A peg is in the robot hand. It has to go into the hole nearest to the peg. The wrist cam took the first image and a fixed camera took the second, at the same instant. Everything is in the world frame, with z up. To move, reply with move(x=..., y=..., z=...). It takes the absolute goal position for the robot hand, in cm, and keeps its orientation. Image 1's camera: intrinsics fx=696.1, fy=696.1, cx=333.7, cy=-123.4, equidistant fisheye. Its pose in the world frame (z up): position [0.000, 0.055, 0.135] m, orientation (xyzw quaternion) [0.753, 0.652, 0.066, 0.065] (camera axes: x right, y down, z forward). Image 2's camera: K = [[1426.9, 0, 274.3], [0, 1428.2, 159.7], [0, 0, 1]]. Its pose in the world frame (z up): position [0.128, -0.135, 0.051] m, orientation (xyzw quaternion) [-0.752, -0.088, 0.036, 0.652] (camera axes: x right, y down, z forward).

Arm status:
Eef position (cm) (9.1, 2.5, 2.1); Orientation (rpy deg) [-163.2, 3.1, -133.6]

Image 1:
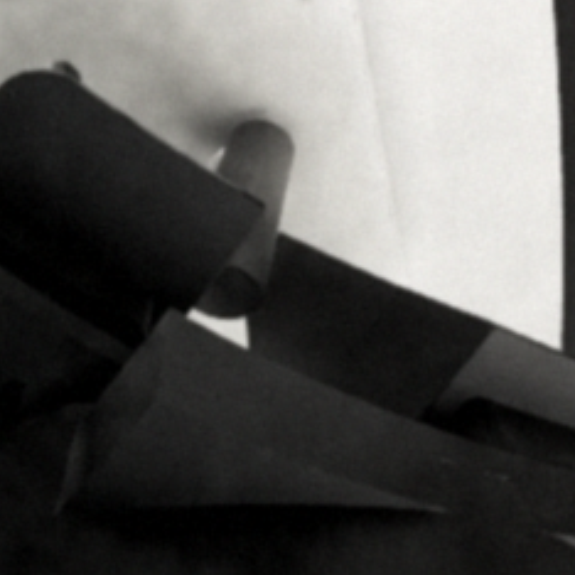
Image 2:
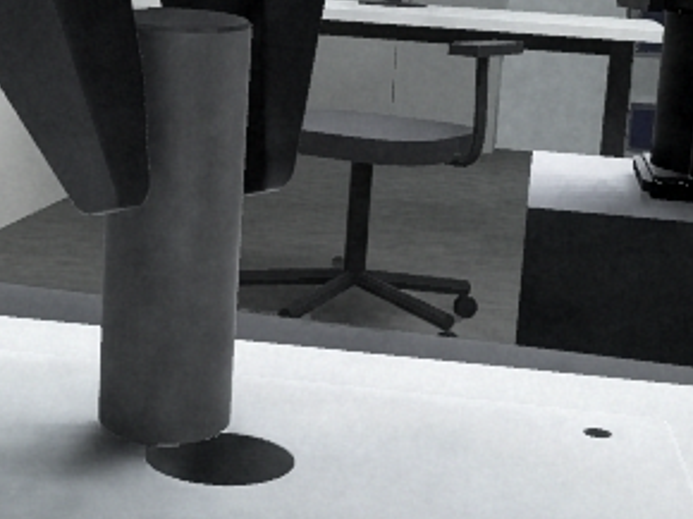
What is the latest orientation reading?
[-163.2, 3.1, -133.6]
